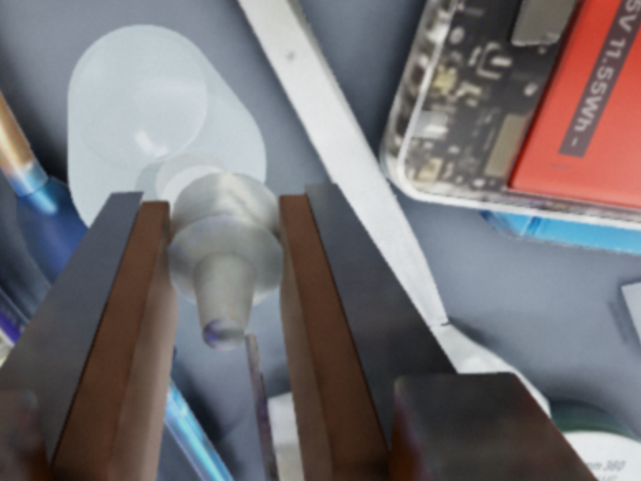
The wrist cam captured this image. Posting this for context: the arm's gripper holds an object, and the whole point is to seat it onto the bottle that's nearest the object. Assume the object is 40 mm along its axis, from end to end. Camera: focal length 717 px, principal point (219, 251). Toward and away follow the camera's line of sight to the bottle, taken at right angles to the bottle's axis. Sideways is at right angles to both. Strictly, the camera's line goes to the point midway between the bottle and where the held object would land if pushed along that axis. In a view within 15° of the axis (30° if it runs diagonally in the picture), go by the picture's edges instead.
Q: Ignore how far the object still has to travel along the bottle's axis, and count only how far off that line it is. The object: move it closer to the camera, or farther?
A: Closer
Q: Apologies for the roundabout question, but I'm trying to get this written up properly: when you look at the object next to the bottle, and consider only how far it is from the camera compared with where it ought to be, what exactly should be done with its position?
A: Move it closer to the camera
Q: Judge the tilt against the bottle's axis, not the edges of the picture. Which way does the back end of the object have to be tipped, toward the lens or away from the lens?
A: Toward the lens
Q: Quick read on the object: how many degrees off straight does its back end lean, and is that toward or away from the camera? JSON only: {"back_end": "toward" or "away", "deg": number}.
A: {"back_end": "away", "deg": 4}
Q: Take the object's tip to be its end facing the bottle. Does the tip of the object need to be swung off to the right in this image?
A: No.
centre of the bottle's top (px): (200, 202)
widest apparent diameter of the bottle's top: 79 px
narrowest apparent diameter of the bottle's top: 71 px
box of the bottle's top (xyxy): [161, 165, 239, 238]
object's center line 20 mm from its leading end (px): (223, 336)
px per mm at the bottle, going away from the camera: 7.4
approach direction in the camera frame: [-0.20, -0.45, 0.87]
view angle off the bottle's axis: 25°
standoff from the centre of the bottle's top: 0.5 cm
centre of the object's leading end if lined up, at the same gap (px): (207, 218)
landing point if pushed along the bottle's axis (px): (218, 204)
